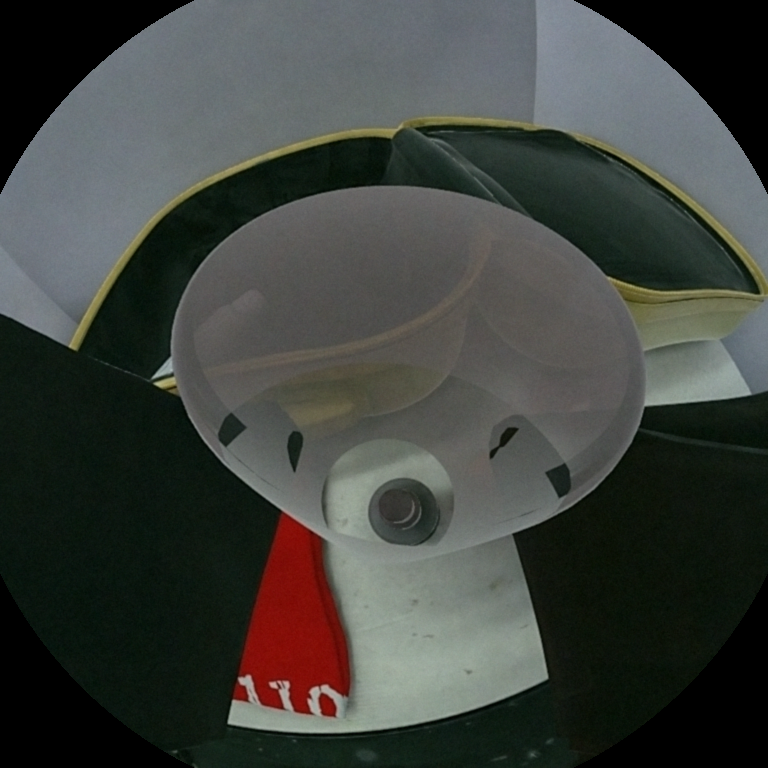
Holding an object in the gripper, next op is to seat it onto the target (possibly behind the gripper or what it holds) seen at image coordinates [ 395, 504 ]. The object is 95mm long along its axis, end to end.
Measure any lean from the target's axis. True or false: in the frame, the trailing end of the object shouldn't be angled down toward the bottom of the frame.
False
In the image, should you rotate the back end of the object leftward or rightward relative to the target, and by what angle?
Leftward, 9.6°
